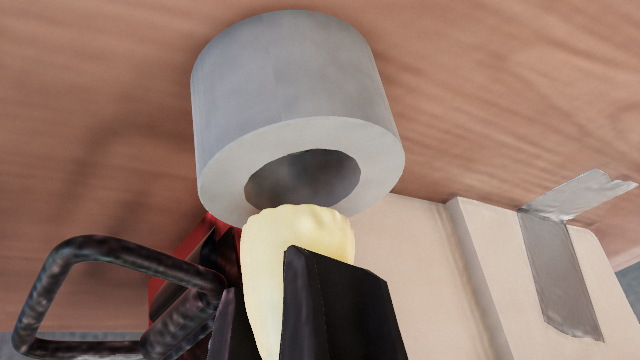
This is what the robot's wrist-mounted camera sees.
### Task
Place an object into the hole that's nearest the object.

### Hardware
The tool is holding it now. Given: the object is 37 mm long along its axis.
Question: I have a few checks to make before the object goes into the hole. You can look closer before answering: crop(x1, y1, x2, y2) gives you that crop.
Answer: crop(190, 110, 410, 330)
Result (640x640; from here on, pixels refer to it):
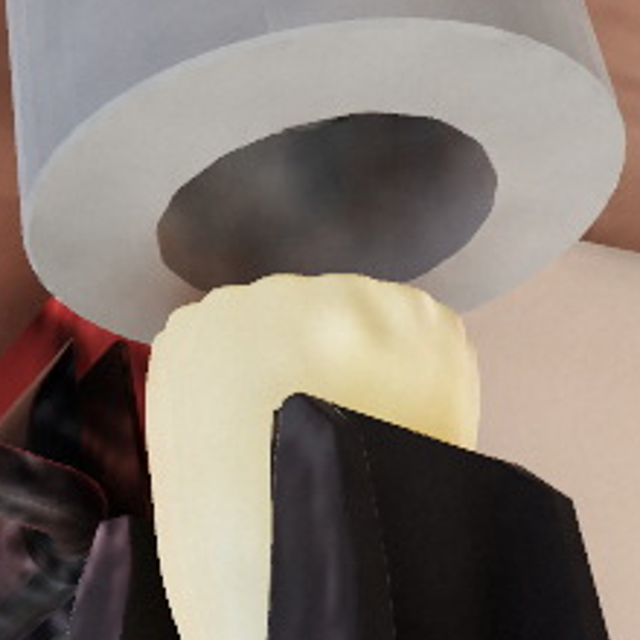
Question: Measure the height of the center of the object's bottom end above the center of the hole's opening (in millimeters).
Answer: 8.8 mm
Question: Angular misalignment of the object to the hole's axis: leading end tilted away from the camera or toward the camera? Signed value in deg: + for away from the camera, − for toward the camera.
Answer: 2
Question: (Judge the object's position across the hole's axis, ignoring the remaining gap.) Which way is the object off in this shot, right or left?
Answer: It's off to the left.
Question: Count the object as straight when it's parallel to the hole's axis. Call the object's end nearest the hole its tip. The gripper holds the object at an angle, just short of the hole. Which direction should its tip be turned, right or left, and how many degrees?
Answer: Left, 11 degrees
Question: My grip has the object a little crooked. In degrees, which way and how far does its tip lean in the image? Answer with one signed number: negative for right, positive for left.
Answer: -11°
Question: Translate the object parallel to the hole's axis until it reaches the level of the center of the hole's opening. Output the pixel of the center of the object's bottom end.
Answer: (304, 269)
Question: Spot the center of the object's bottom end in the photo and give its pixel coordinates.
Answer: (318, 348)
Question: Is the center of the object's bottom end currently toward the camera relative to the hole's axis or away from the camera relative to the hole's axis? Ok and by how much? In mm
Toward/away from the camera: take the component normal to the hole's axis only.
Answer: away, 8.8 mm
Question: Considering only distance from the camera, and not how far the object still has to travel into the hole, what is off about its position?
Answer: It is too far from the camera
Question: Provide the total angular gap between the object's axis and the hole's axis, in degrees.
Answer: 11 degrees
